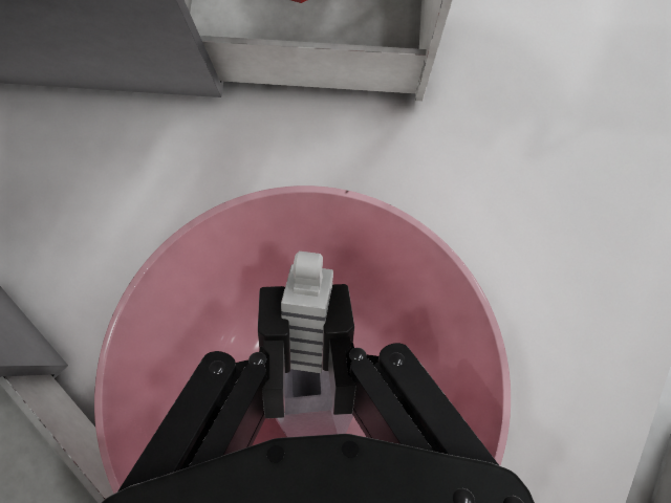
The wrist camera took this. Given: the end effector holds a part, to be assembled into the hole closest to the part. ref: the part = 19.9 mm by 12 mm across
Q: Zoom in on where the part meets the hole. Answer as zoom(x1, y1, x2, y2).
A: zoom(190, 170, 520, 500)
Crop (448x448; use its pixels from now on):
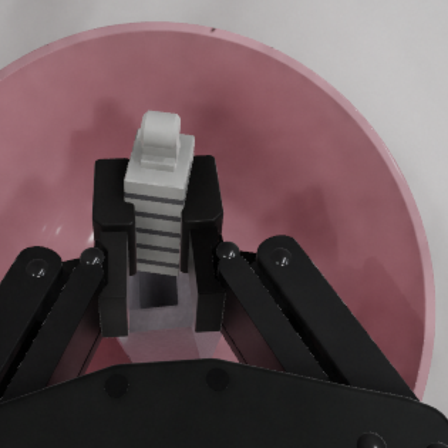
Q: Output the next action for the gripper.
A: Swing the part's tail end 10° left and 7° towards the camera, pivoting on its leading end. Twist it 12° counterclockwise, as seen from its tail end. Shift the part 4.6 mm left and 9.2 mm away from the camera. Then push it straight in.
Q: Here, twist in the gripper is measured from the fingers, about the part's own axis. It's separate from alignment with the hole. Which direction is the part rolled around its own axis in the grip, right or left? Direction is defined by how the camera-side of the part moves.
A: left
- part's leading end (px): (159, 235)
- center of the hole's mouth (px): (151, 270)
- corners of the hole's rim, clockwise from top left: (126, 237), (173, 232), (178, 305), (128, 310)
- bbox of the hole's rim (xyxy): [126, 232, 178, 310]
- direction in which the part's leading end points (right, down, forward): [-0.04, 0.69, 0.73]
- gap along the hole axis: 38.6 mm
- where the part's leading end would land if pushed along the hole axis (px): (177, 294)
